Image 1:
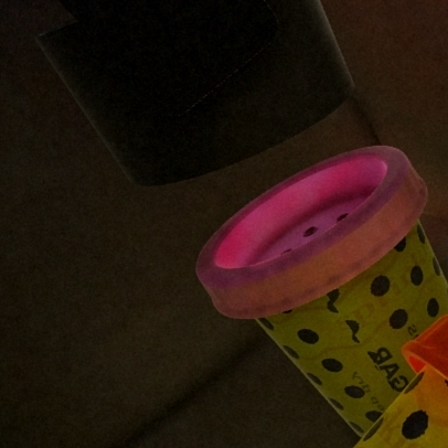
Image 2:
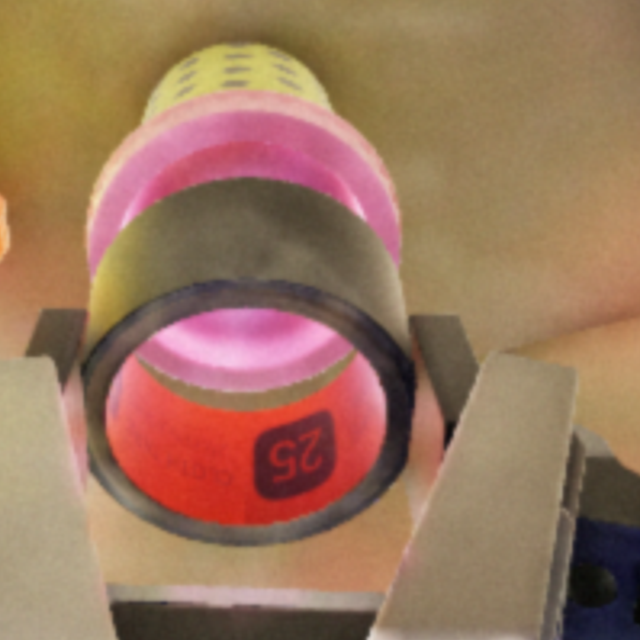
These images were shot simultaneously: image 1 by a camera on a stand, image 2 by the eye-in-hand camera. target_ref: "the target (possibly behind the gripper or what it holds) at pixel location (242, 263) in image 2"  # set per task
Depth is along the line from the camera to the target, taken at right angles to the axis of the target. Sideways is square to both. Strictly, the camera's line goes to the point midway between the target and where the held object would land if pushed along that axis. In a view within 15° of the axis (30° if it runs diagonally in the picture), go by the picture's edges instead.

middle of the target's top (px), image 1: (298, 206)
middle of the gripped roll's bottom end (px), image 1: (244, 130)
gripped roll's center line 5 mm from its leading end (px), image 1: (231, 105)
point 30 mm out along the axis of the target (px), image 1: (208, 66)
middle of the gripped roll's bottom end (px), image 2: (244, 313)
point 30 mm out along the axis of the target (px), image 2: (246, 360)
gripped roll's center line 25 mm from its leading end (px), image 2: (244, 419)
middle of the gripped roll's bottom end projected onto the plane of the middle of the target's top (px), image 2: (242, 259)
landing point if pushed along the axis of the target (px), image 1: (295, 208)

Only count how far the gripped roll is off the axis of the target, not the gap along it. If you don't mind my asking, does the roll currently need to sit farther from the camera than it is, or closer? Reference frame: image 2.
farther

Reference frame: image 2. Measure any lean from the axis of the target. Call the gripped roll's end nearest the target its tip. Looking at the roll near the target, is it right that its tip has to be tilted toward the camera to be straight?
No

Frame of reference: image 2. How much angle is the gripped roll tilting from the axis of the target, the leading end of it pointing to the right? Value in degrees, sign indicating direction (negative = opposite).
1.3
